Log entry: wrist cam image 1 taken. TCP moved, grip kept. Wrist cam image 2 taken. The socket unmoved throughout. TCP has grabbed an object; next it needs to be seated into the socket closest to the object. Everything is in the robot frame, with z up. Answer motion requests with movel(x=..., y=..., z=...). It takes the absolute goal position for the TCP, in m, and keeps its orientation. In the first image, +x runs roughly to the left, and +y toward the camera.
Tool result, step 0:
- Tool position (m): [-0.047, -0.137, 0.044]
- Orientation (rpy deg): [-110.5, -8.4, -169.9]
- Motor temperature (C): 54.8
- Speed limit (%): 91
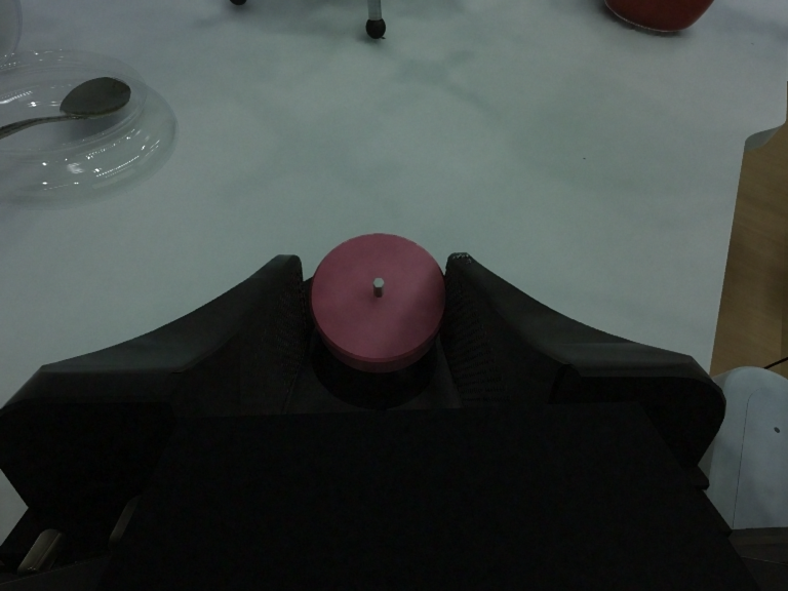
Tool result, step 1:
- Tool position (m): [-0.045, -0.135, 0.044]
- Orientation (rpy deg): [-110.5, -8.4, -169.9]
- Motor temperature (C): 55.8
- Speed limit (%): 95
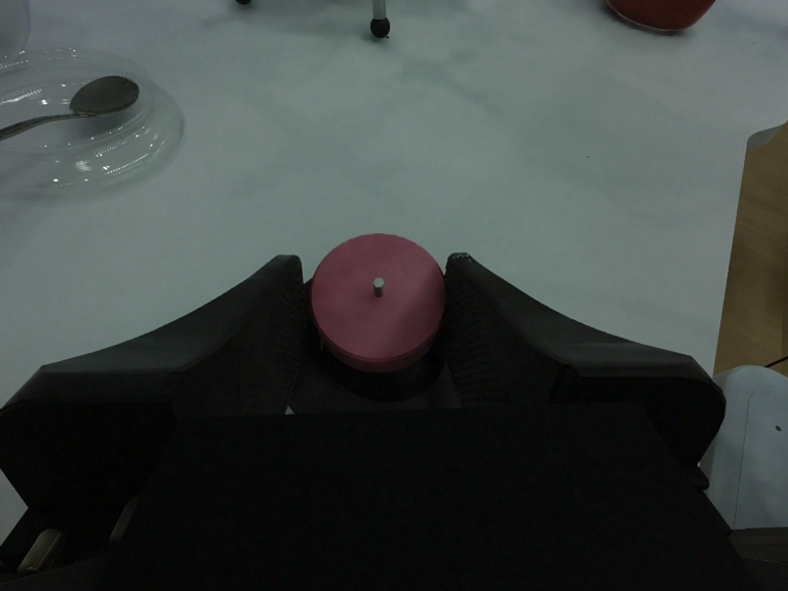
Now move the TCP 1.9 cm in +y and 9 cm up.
movel(x=-0.045, y=-0.116, z=0.134)
